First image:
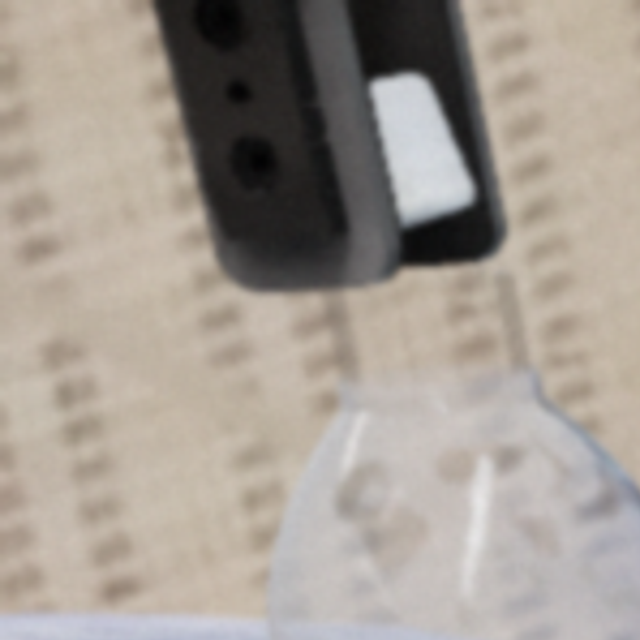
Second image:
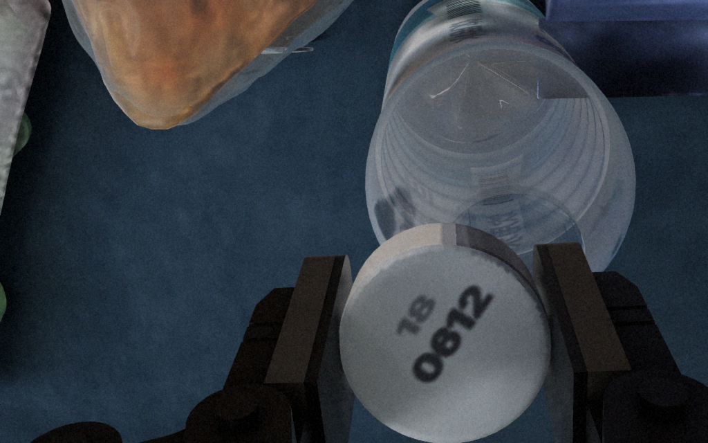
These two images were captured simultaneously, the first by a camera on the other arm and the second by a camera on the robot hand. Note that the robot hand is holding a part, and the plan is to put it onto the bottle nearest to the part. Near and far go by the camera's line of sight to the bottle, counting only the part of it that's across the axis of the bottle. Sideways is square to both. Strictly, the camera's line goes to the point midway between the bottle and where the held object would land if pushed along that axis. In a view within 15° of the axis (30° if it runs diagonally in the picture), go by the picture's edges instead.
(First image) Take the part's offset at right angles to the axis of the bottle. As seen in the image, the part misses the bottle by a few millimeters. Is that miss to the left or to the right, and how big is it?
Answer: To the left, 5.4 mm
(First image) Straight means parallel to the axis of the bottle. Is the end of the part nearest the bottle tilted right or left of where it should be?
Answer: right
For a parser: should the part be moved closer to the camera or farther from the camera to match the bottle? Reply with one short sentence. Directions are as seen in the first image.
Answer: It should be moved farther from the camera.
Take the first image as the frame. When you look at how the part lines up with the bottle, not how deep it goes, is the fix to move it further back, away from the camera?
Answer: Yes
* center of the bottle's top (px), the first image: [417, 275]
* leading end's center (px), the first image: [365, 236]
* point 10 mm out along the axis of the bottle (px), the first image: [400, 194]
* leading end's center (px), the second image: [443, 313]
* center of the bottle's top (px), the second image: [518, 294]
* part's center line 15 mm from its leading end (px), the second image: [443, 346]
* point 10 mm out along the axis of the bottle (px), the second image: [525, 328]
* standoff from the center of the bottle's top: 5.8 mm
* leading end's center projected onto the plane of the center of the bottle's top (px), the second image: [442, 294]
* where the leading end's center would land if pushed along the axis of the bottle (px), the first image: [375, 284]
